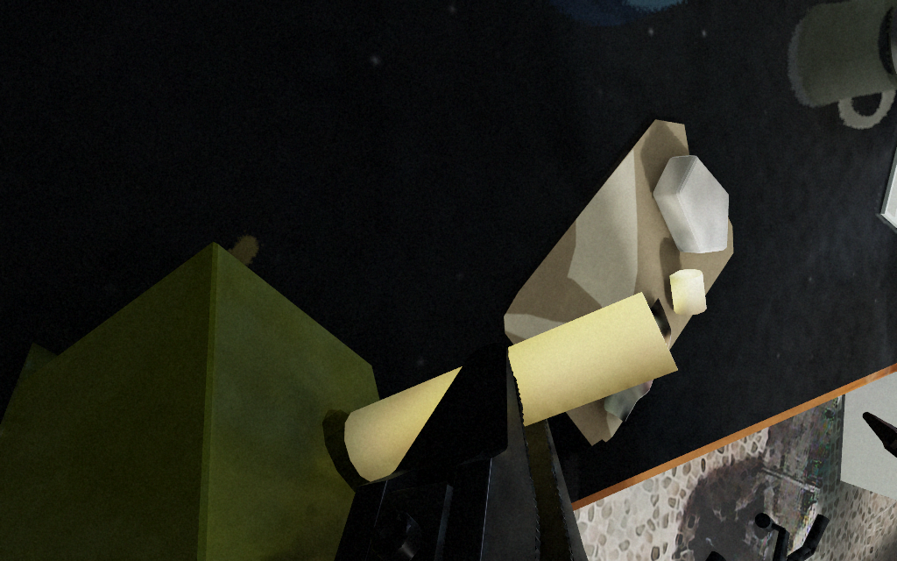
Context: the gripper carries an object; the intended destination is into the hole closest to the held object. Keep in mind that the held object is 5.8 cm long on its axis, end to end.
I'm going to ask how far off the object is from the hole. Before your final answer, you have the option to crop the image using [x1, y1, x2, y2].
[220, 161, 620, 561]
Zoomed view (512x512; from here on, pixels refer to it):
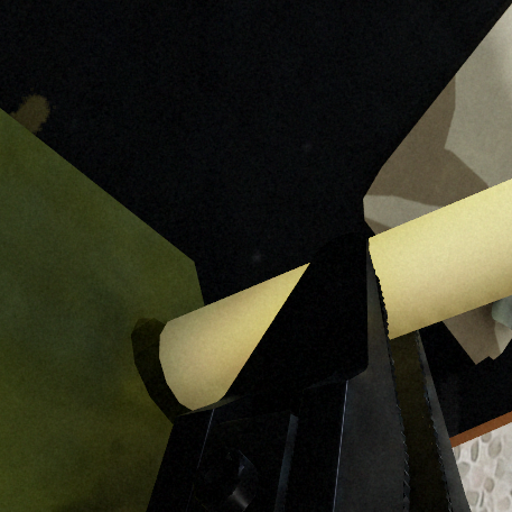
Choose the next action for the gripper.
Tilt the object's rear end 9.4° up in the image and 6.4° away from the camera, pivoting on its leading end. Then slide it straight in.
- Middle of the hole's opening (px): [172, 373]
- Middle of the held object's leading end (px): [186, 364]
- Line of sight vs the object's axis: 59.7°
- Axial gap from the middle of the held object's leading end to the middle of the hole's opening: 2.8 mm
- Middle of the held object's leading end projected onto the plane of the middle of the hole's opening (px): [171, 373]
